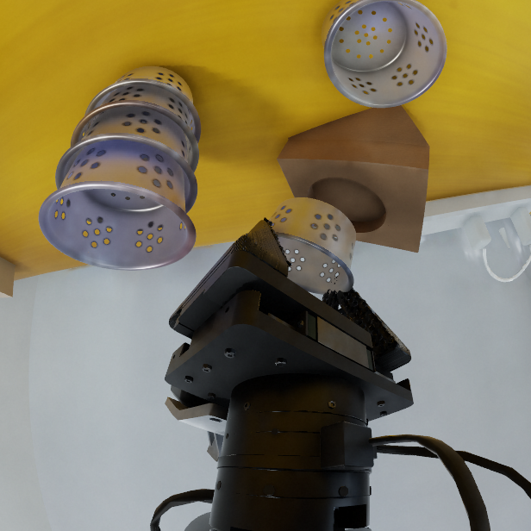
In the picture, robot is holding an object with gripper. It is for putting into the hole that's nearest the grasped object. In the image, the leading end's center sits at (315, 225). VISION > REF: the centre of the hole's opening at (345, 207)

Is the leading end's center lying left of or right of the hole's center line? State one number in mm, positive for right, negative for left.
-16.4
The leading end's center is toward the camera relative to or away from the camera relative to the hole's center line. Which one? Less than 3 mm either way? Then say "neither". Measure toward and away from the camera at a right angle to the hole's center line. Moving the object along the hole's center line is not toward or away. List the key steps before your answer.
Leading end at (315, 225), hole at (345, 207)
Gap along the axis ≈ 33.5 mm
Pushed straight in, it lands at (329, 191)
Its miss has a component of 9.3 px toward the camera
Scale that way ≈ 0.78 px/mm
Offset = 9.3 / 0.78 = 11.9 mm
So: Toward
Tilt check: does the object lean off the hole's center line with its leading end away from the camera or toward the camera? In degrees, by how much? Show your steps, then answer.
Leading end at (315, 225)
30 mm back along its center line: (301, 260)
If it were straight, that would be at (300, 261)
The difference has a component of 0.5 px toward the camera
At about 0.61 px/mm, that's 0.5 / 0.61 = 0.8 mm
Its tail end leans asin(0.8 / 30) = 2° that way, so its leading end points away from the camera
So: Away, 2°
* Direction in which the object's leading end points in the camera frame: [0.40, -0.85, 0.34]
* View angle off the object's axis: 57°
